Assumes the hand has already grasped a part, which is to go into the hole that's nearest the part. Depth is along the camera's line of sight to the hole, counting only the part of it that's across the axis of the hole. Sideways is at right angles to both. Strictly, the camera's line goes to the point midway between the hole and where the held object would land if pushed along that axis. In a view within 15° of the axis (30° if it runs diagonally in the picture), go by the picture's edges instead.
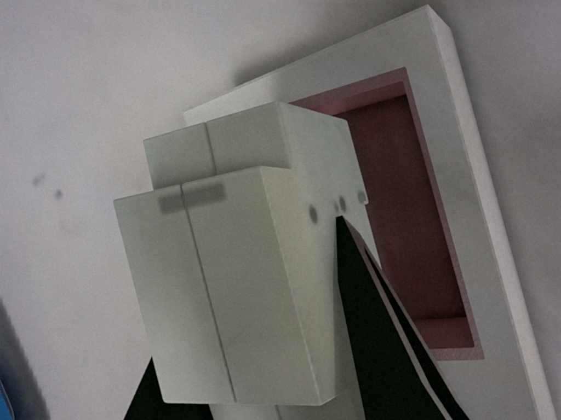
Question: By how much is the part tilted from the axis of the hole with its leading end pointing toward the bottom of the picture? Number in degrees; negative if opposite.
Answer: -1
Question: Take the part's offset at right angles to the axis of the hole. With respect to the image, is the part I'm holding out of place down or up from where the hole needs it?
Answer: down
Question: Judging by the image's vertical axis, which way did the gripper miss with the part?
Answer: Down
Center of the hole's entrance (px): [374, 224]
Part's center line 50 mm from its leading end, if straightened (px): [208, 319]
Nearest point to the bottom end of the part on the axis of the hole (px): [346, 238]
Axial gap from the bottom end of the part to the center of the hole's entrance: 22.9 mm
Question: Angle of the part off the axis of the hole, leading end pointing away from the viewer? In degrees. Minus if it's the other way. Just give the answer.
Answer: +1
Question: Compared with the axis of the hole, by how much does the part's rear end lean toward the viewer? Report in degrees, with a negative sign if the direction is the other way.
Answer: +1
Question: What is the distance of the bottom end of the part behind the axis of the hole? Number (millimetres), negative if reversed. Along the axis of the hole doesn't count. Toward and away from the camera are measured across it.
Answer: +8.9
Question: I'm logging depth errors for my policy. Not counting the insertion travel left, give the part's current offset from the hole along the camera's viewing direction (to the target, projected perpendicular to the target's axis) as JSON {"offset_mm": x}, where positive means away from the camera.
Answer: {"offset_mm": 8.9}
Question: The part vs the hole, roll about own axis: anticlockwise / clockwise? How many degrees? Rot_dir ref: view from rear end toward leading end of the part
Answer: 0 degrees
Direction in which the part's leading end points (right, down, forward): [0.44, -0.13, 0.89]
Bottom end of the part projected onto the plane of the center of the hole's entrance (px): [351, 242]
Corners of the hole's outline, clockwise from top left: [284, 116], [400, 72], [475, 346], [350, 358]
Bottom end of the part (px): [321, 258]
